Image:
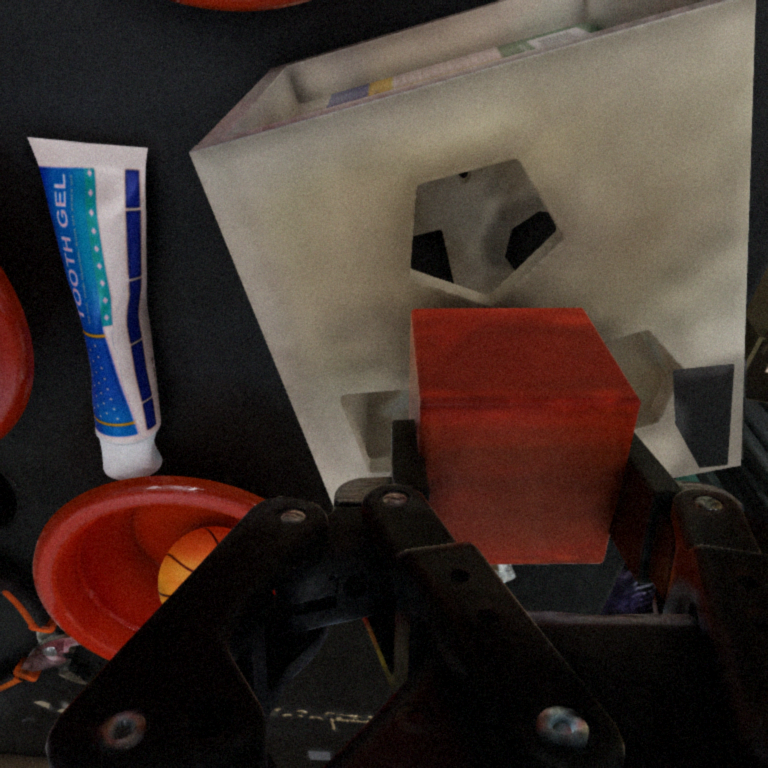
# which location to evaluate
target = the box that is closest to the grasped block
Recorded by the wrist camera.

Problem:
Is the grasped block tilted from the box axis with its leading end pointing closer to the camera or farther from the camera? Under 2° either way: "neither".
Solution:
neither
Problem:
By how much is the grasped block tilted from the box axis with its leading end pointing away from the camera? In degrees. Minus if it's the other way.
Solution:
1
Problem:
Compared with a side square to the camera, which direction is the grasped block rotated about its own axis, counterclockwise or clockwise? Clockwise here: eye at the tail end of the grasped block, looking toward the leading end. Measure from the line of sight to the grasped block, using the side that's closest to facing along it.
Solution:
clockwise
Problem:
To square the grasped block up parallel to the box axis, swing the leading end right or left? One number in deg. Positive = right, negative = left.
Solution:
1
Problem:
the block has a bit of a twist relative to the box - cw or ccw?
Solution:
cw
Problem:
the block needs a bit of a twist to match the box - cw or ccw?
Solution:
ccw
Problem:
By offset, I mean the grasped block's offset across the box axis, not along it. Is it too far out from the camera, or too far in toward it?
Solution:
Too far out from the camera, 6.8 mm.
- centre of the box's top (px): x=503, y=331
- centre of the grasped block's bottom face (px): x=490, y=383
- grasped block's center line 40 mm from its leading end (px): x=515, y=473
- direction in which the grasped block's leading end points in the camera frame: [-0.01, -0.52, 0.85]
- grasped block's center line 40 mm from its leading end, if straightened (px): x=512, y=477
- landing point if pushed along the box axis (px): x=484, y=357
